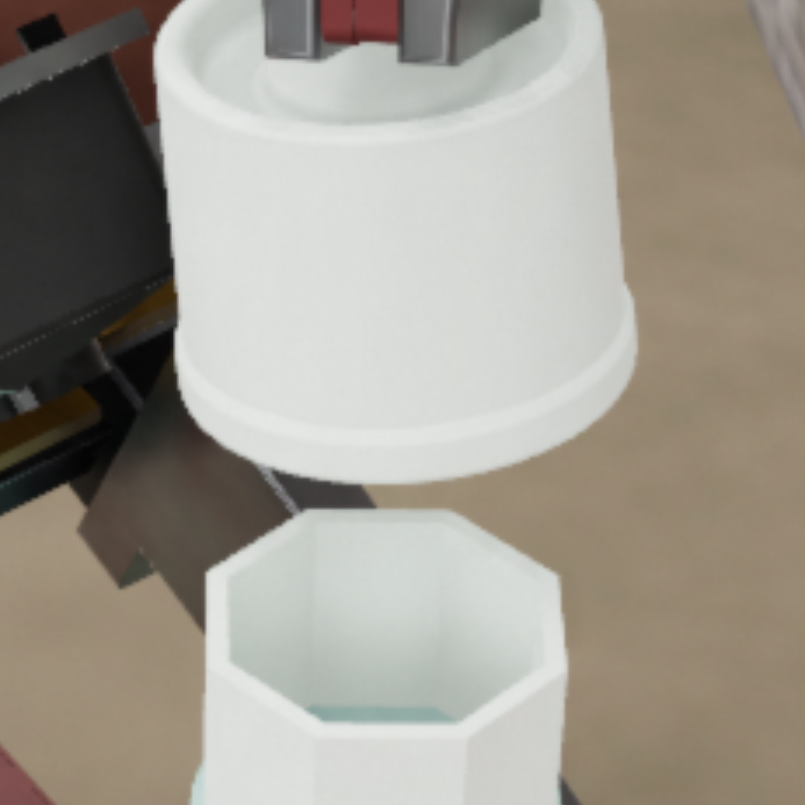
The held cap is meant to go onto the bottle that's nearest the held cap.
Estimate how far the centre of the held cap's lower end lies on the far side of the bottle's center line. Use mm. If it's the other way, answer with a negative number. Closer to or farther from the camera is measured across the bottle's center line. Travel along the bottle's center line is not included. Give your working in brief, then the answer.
Lower end at [409, 376], bottle at [385, 620]
Gap along the axis ≈ 10.7 mm
Pushed straight on, it lands at [403, 499]
Its miss has a component of 121.1 px farther from the camera
Scale that way ≈ 9.18 px/mm
Offset = 121.1 / 9.18 = 13.2 mm
Final answer: 13.2

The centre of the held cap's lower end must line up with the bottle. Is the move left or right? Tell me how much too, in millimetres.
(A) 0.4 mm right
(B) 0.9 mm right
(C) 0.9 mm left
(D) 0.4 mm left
C

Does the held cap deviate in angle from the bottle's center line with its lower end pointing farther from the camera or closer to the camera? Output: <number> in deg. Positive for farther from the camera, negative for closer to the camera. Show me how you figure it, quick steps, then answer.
If it were straight, the held cap would be seen about 53° from end-on
It's seen about 60° from end-on
Its back end leans 60 - 53 = 7° farther from the camera, so its lower end points closer to the camera
Final answer: -7

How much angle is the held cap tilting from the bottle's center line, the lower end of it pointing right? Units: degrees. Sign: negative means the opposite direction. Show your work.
Lower end at [409, 376]
20 mm back along its center line: [385, 112]
If it were straight, that would be at [420, 129]
The difference has a component of 35.3 px left
At about 15.31 px/mm, that's 35.3 / 15.31 = 2.3 mm
Its back end leans asin(2.3 / 20) = 7° that way, so its lower end points right
Final answer: 7
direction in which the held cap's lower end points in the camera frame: [0.04, 0.80, 0.60]
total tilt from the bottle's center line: 9°
